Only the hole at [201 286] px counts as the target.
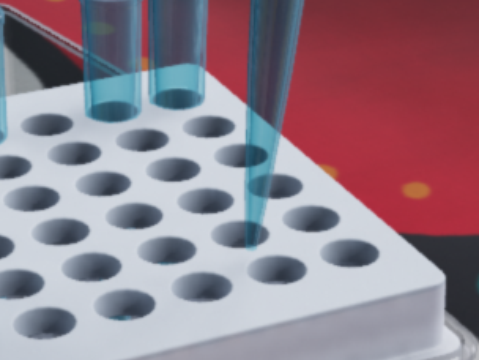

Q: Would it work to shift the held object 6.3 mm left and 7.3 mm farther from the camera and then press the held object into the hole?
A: Not yet. That move goes the wrong way. Tilt the held object's back end 4 deg left and 5 deg farther from the camera, pivoting on its bottom. Shift the held object 6.3 mm left and 7.3 mm closer to the camera. Then push it straight in.
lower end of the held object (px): (251, 247)
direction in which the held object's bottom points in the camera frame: [-0.07, 0.83, 0.55]
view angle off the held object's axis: 57 deg
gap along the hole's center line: 1.6 mm
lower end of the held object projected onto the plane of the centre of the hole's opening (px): (250, 258)
